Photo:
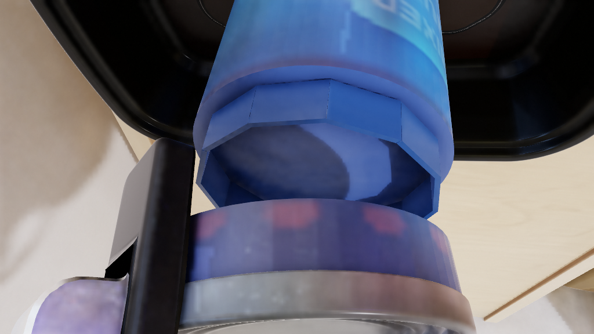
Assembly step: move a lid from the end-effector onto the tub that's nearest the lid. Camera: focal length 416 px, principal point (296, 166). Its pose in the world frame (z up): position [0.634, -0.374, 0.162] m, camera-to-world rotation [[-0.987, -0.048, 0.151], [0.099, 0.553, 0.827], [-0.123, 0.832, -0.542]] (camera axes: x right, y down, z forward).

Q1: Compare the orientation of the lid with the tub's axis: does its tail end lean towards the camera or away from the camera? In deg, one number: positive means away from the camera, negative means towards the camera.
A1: 0
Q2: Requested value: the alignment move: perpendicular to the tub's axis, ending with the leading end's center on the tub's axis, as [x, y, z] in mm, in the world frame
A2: [-2.7, 0.7, 0.0]
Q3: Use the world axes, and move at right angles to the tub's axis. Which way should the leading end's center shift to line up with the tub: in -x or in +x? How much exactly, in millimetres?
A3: 2.7 mm -x
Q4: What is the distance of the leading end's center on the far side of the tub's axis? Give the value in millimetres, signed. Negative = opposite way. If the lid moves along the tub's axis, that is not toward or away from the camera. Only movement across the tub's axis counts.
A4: -0.3
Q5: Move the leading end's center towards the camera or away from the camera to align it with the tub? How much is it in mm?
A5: 0.3 mm away
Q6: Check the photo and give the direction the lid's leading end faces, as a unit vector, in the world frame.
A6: [0.15, -0.03, -0.99]
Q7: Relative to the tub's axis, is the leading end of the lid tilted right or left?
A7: Left
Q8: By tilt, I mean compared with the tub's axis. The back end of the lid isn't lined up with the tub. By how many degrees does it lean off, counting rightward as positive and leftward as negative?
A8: +9°
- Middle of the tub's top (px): (314, 198)
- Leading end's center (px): (295, 267)
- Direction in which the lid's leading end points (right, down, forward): [-0.03, -0.84, 0.53]
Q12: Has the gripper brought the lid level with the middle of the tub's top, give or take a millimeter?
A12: No
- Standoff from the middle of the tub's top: 20.3 mm
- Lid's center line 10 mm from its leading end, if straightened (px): (290, 309)
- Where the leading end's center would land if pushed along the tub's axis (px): (305, 196)
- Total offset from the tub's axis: 2.7 mm
